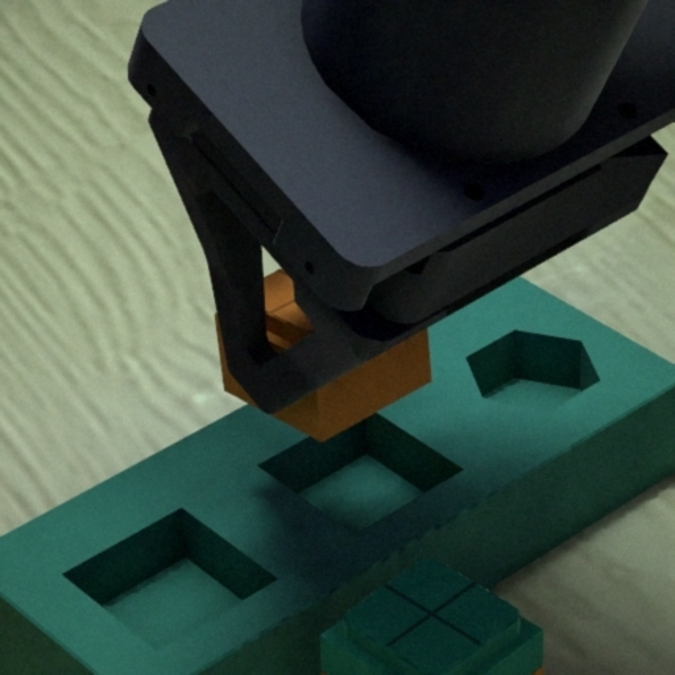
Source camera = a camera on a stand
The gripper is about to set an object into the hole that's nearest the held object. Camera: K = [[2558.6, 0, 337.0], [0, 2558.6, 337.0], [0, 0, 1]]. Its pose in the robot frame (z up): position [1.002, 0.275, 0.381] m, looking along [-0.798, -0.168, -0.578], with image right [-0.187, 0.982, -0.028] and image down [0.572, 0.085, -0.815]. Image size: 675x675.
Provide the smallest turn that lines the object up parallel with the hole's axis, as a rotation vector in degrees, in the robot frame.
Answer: [-4, 5, 0]
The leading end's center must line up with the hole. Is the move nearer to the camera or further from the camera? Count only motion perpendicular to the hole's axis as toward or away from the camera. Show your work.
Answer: Leading end at x=327, y=386, hole at x=360, y=467
Gap along the axis ≈ 29.1 mm
Pushed straight in, it lands at x=331, y=492
Its miss has a component of 23.9 px nearer to the camera
Scale that way ≈ 2.81 px/mm
Offset = 23.9 / 2.81 = 8.5 mm
Final answer: further
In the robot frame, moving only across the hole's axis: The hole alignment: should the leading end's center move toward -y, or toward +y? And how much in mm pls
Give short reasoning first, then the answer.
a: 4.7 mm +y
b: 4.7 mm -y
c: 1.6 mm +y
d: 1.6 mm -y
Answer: Move to the right ≈ 6.5 mm, along [-0.20, 0.98, 0.00]
Move further from the camera ≈ 8.5 mm, along [-0.98, -0.20, 0.00]
y: 6.5 × 0.98 + 8.5 × -0.2 = 4.7 mm
Final answer: a
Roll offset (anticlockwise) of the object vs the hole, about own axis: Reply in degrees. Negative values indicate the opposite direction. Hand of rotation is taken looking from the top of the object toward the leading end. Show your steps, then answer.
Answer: Across its leading end, its midline runs from x=271, y=416 to x=381, y=357
Matched to the hole, that would run from x=271, y=415 to x=382, y=357
So it's rolled about 1° anticlockwise
Final answer: +1
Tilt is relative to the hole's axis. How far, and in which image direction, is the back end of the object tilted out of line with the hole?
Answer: 3° to the left
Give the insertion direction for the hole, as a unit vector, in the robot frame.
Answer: [0.00, 0.00, -1.00]
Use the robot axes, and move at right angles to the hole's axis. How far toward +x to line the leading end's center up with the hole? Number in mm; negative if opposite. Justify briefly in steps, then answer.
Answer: Move to the right ≈ 6.5 mm, along [-0.20, 0.98, 0.00]
Move further from the camera ≈ 8.5 mm, along [-0.98, -0.20, 0.00]
x: 6.5 × -0.2 + 8.5 × -0.98 = -9.6 mm
Final answer: -9.6
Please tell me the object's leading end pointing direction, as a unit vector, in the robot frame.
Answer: [0.08, 0.08, -0.99]
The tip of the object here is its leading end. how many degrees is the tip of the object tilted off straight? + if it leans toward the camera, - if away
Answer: +5°
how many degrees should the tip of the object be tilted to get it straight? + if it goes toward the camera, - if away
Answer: -5°
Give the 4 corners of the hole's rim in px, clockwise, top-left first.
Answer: x=256, y=465, x=365, y=405, x=464, y=469, x=354, y=534
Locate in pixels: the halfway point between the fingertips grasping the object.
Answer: x=310, y=359
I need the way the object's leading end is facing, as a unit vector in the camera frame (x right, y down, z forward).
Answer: [0.09, 0.86, 0.50]
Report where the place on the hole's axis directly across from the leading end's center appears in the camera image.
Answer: x=357, y=361
